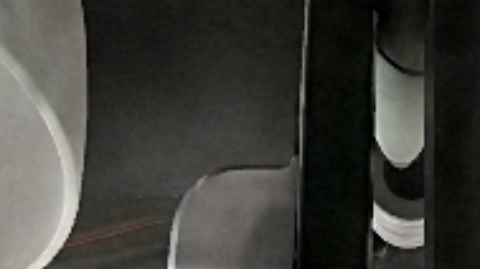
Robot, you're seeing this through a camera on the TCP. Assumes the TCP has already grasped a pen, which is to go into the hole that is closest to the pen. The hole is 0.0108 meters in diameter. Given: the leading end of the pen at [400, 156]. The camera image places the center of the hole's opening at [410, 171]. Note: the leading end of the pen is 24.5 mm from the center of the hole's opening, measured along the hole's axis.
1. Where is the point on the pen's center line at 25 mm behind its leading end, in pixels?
[402, 109]
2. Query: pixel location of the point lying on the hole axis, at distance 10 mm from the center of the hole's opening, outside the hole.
[411, 160]
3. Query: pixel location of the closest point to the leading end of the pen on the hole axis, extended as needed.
[413, 142]
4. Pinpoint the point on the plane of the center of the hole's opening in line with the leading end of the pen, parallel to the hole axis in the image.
[399, 183]
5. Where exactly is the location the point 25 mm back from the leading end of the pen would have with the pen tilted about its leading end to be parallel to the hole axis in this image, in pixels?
[402, 121]
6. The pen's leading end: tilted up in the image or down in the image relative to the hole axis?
Down
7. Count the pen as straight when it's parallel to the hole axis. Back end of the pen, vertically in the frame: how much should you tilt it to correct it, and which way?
4°, down
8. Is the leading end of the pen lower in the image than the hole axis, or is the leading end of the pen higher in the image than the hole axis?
Lower
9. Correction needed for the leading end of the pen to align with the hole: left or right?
Right
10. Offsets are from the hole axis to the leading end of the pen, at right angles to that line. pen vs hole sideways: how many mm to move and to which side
2.3 mm, right
